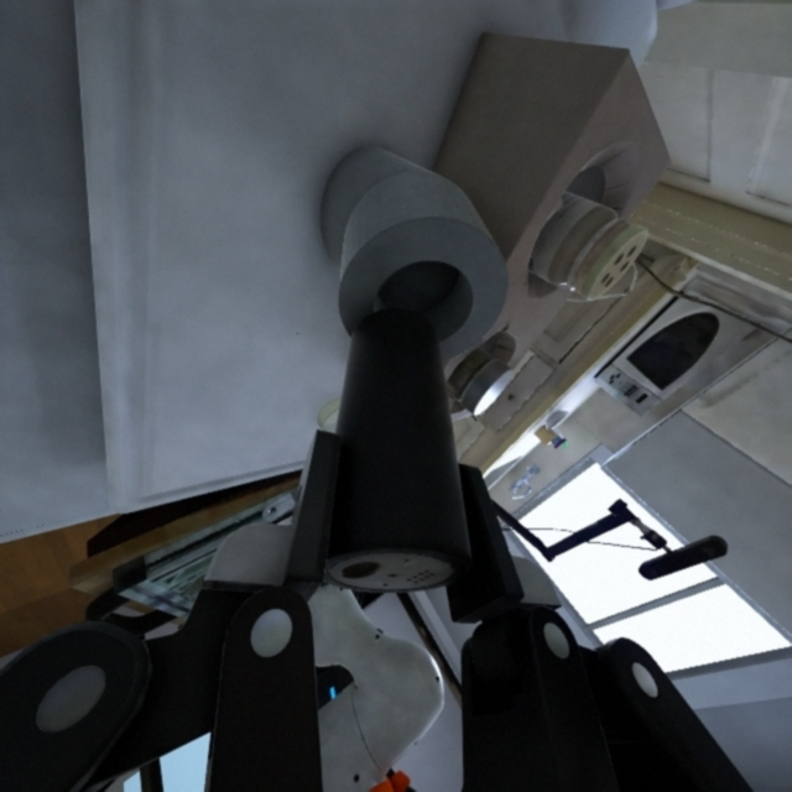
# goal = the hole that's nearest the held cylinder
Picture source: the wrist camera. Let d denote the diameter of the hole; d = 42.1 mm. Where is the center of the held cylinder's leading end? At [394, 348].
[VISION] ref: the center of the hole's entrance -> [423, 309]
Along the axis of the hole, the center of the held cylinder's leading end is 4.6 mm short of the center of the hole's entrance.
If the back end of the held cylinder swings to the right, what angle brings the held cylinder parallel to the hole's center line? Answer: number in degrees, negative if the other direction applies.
2
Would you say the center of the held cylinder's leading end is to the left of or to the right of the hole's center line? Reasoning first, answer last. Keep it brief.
Leading end at [394, 348], hole at [423, 309]
Gap along the axis ≈ 4.6 mm
Pushed straight in, it lands at [394, 341]
Its miss has a component of 33.5 px to the left
Scale that way ≈ 2.24 px/mm
Offset = 33.5 / 2.24 = 15.0 mm
Final answer: Left
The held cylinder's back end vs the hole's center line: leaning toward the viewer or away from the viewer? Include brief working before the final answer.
Leading end at [394, 348]
50 mm back along its center line: [395, 434]
If it were straight, that would be at [403, 445]
The difference has a component of 10.9 px toward the viewer
At about 1.43 px/mm, that's 10.9 / 1.43 = 7.6 mm
Its back end leans asin(7.6 / 50) = 9° that way, so its leading end points away from the viewer
Final answer: Toward
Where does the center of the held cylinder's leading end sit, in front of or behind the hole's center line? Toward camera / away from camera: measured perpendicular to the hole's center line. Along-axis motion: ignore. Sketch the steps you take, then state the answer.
Leading end at [394, 348], hole at [423, 309]
Gap along the axis ≈ 4.6 mm
Pushed straight in, it lands at [394, 341]
Its miss has a component of 27.3 px away from the viewer
Scale that way ≈ 1.77 px/mm
Offset = 27.3 / 1.77 = 15.4 mm
Final answer: Behind
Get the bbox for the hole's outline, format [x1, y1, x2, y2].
[373, 260, 473, 346]
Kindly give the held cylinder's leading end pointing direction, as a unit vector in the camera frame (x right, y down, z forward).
[-0.01, -0.69, 0.72]
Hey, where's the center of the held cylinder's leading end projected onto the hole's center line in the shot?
[424, 316]
